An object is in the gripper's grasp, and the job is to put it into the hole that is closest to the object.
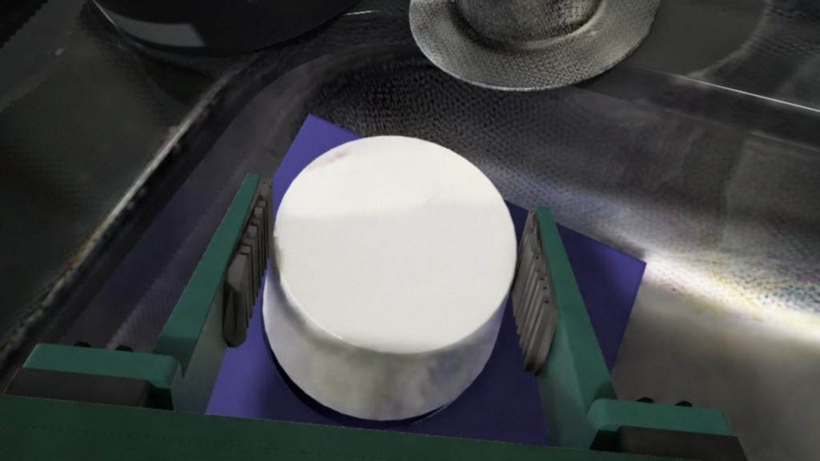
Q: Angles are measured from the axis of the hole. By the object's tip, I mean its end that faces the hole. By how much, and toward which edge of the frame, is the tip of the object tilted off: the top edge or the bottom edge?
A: 10° toward the bottom edge
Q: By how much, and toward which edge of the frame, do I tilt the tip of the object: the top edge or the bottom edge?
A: 10° toward the top edge
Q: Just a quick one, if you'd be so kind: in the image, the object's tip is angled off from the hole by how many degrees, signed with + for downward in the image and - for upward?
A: +10°
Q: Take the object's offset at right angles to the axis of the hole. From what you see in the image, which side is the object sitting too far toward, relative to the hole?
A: The right
